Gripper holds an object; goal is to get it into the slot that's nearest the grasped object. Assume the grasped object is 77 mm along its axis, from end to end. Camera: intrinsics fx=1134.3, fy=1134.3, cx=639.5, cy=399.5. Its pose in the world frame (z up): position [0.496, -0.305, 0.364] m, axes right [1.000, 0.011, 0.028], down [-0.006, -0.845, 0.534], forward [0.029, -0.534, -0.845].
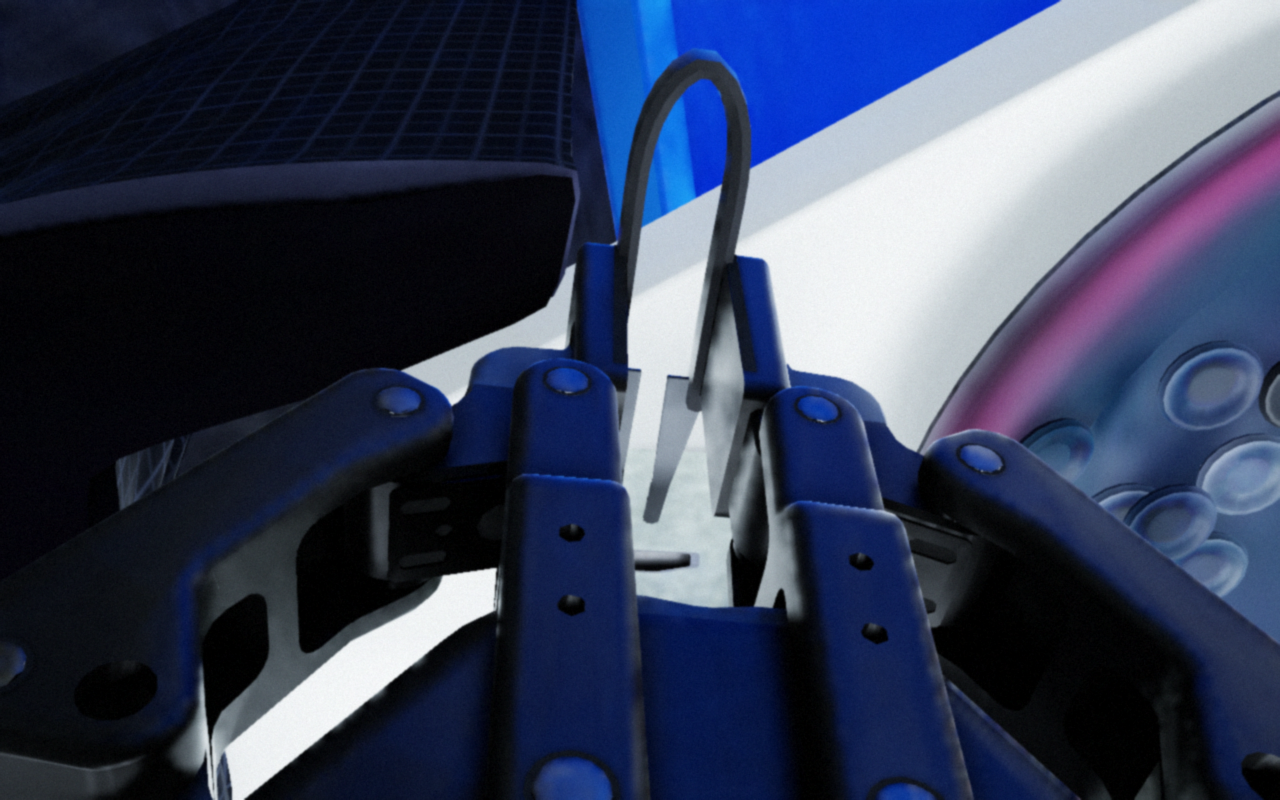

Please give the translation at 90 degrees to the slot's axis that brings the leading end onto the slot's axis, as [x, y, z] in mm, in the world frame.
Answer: [2.0, 0.0, -1.3]
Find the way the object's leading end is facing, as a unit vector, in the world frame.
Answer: [-0.13, -0.99, 0.05]
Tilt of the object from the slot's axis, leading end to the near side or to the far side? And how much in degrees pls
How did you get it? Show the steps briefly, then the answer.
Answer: If it were straight, the object would be seen about 52° from end-on
It's seen about 55° from end-on
Its back end leans 55 - 52 = 3° to the far side, so its leading end points to the near side
=> Near side, 3 degrees
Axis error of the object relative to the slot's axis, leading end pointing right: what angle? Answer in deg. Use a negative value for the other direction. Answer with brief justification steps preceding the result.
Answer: Leading end at (630, 519)
50 mm back along its center line: (676, 241)
If it were straight, that would be at (632, 245)
The difference has a component of 43.6 px right
At about 6.87 px/mm, that's 43.6 / 6.87 = 6.3 mm
Its back end leans asin(6.3 / 50) = 7° that way, so its leading end points left
=> -7
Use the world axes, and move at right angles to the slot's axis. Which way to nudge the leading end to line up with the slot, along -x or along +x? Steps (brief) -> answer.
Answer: Move right ≈ 1.9 mm, along [1.00, 0.00, 0.03]
Move to the far side ≈ 1.4 mm, along [0.03, 0.00, -1.00]
x: 1.9 × 1.0 + 1.4 × 0.03 = 1.9 mm
=> +x
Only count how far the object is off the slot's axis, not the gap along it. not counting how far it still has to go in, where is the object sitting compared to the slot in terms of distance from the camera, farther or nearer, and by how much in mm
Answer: nearer, 1.4 mm
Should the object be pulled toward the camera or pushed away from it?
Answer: pushed
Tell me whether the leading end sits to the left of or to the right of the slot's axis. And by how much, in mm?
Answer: Left, 1.9 mm
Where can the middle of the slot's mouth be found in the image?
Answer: (641, 561)
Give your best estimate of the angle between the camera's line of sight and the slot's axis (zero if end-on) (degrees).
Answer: 50 degrees
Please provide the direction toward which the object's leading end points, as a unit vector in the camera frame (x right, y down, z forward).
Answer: [-0.14, 0.87, 0.48]
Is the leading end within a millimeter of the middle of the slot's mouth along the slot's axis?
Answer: No
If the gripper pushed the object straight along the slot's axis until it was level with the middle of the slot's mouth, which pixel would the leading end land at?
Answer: (630, 566)
